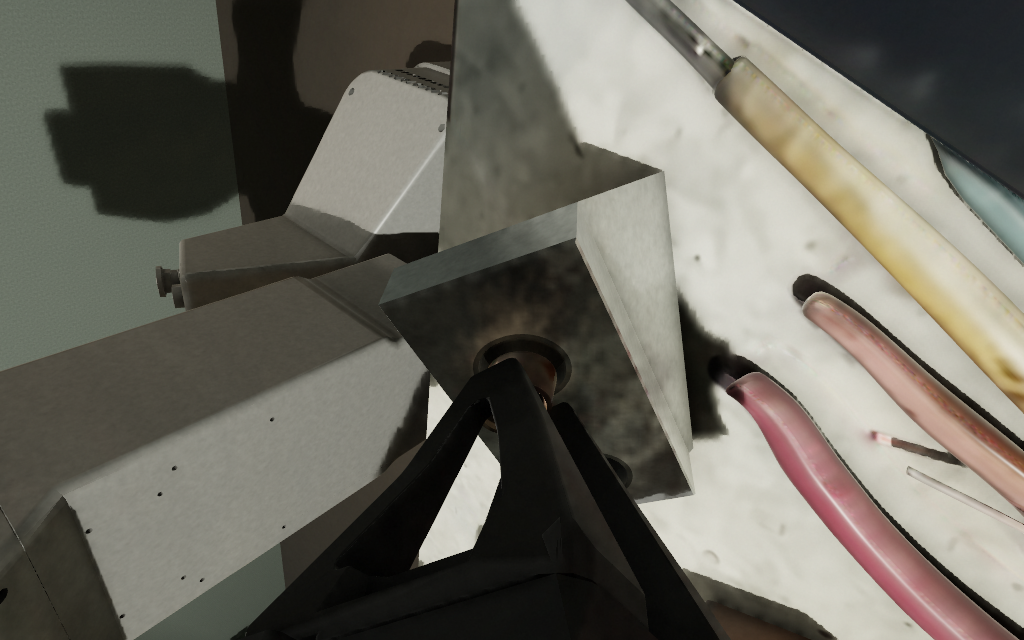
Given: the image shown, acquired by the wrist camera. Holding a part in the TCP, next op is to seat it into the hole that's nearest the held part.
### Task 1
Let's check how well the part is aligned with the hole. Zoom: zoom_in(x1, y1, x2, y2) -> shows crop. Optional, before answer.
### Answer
zoom_in(440, 290, 590, 440)
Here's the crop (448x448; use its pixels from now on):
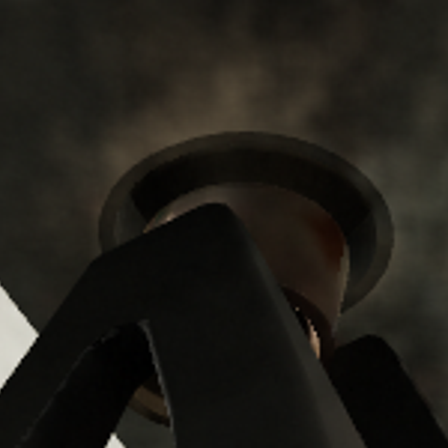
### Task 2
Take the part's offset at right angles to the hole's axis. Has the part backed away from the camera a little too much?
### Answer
Yes
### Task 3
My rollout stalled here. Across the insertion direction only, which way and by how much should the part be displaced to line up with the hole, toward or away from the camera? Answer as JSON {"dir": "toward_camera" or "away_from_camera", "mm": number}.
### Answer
{"dir": "toward_camera", "mm": 1.6}
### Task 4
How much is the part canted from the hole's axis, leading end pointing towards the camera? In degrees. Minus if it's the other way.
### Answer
-1
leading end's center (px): [242, 255]
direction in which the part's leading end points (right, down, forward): [0.09, -0.64, 0.76]
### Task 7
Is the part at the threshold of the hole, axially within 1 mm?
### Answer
yes
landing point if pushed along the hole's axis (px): [243, 250]
